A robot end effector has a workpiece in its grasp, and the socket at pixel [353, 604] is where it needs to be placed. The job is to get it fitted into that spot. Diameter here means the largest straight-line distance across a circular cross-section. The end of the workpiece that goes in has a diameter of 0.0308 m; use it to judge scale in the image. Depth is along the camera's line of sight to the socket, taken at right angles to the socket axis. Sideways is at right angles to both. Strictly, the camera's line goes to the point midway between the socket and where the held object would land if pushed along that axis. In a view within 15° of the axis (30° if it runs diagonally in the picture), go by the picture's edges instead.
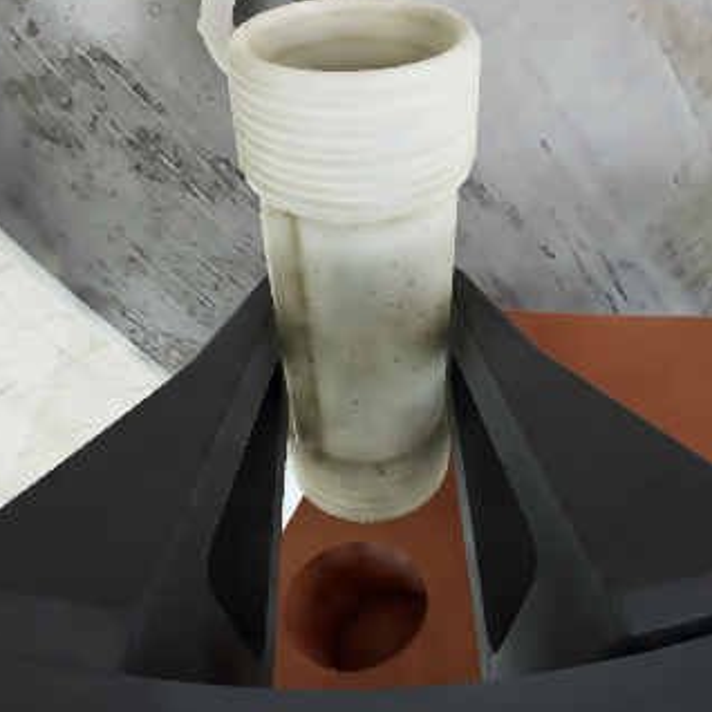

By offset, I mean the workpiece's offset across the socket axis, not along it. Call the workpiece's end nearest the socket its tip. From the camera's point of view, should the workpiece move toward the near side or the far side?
Toward the near side.

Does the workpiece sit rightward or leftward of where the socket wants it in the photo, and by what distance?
Rightward, 21 mm

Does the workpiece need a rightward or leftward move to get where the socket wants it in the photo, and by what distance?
Leftward, 21 mm

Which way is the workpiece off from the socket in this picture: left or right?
right

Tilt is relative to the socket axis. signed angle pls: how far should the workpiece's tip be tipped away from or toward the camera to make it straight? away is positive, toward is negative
-8°

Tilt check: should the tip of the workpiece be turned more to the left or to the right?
right

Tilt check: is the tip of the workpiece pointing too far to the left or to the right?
left
